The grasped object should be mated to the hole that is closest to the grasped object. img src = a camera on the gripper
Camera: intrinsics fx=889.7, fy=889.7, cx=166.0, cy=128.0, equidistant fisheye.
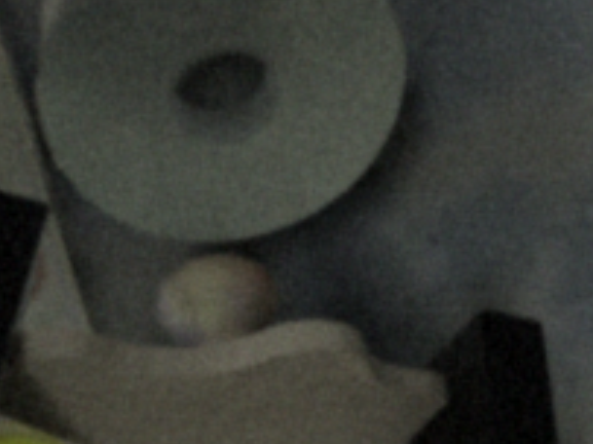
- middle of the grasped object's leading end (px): (213, 274)
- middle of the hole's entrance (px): (225, 98)
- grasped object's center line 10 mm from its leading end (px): (225, 357)
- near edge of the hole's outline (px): (215, 50)
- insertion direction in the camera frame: [-0.08, -0.54, 0.84]
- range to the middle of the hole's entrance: 12.1 cm
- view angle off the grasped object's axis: 56°
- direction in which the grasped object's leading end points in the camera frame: [-0.08, -0.71, 0.70]
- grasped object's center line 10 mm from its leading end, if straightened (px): (226, 343)
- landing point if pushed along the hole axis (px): (181, 104)

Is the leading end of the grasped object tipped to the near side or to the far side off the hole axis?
near side

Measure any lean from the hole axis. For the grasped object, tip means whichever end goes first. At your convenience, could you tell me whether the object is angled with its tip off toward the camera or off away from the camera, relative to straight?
Toward

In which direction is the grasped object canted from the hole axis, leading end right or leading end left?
right

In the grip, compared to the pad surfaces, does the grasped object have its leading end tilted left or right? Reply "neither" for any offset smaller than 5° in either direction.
left
